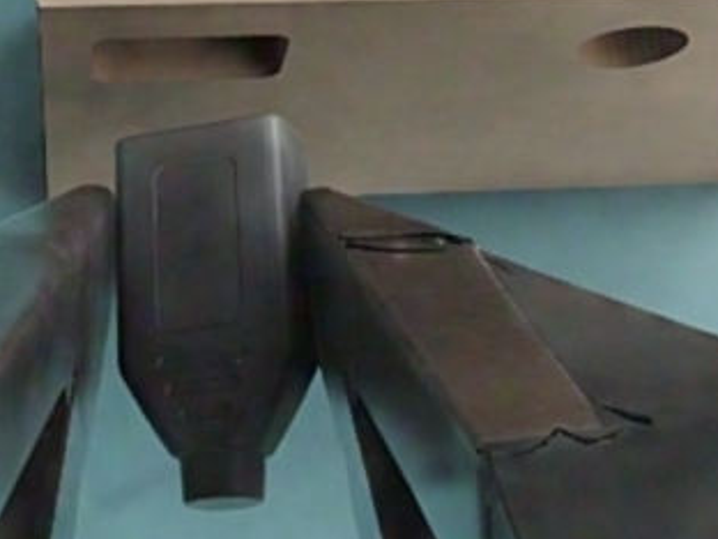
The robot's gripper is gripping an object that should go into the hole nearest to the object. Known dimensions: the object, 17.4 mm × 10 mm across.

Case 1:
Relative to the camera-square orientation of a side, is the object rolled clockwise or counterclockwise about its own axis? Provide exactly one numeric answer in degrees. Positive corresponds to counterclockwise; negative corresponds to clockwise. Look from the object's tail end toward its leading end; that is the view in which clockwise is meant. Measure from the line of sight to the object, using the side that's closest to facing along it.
20
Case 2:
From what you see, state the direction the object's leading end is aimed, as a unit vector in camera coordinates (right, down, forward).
[-0.05, -0.91, 0.42]
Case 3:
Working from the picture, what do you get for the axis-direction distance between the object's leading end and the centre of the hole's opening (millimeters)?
8.2 mm
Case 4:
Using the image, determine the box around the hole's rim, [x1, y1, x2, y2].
[91, 34, 291, 82]
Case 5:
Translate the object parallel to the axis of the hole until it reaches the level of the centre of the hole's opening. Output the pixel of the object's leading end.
(206, 59)
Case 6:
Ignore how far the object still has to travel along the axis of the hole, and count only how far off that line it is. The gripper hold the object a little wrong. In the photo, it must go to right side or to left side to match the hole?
Left side
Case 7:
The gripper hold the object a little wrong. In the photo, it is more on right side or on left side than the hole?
Right side
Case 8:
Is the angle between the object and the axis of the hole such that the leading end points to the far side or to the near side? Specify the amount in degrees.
Far side, 3°
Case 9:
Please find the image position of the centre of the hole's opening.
(189, 59)
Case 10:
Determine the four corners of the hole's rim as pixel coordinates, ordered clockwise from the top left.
(92, 39), (291, 34), (278, 77), (91, 82)
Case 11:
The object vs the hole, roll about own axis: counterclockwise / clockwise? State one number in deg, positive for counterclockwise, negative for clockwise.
25
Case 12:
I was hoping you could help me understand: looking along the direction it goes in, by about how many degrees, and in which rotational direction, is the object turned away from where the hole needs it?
25° counterclockwise
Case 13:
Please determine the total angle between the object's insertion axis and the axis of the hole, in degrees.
3°
